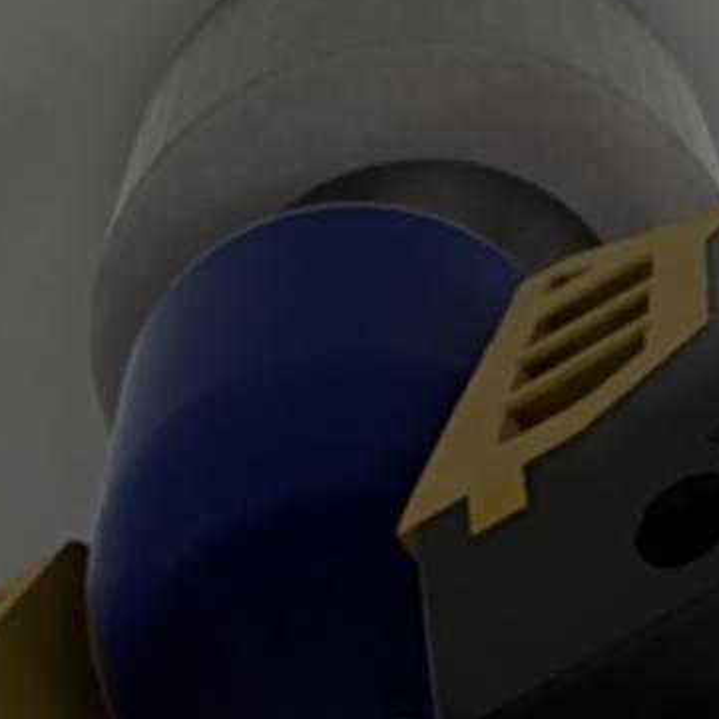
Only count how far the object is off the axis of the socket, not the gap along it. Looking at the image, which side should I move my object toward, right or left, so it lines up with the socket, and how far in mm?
Right, 7.4 mm
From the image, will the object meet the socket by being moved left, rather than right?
No
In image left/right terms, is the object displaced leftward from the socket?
Yes
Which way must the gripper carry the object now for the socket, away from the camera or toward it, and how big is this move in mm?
Away from the camera, 5.1 mm.
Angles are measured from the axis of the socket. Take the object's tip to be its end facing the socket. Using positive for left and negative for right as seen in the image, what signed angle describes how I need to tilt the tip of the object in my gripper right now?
-1.6°
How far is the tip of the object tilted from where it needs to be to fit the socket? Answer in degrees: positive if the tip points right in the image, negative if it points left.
-1.6°
